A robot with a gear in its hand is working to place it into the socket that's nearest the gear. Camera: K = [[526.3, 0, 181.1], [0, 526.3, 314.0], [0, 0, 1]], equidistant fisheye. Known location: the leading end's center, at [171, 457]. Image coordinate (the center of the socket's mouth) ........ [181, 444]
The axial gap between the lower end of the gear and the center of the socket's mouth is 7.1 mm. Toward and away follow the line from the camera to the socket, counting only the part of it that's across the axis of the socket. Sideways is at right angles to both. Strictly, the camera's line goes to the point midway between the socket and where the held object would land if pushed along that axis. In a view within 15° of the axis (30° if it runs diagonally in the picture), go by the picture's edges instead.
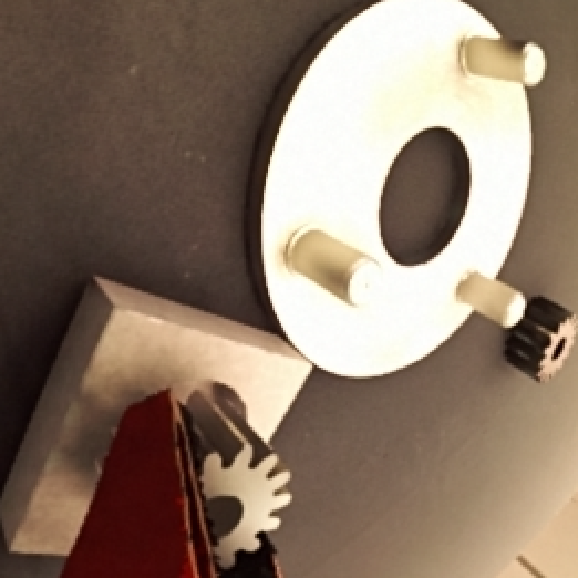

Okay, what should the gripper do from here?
Swing the gear's rear end 4° away from the camera, pivoting on its leading end. Shift the gear 4.1 mm right and 5.5 mm away from the camera. Then slide it straight in.
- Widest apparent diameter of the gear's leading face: 158 px
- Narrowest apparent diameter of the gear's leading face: 114 px
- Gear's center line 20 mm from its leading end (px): [203, 506]
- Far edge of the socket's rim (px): [206, 483]
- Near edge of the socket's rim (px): [150, 395]
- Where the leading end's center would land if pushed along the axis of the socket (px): [161, 441]
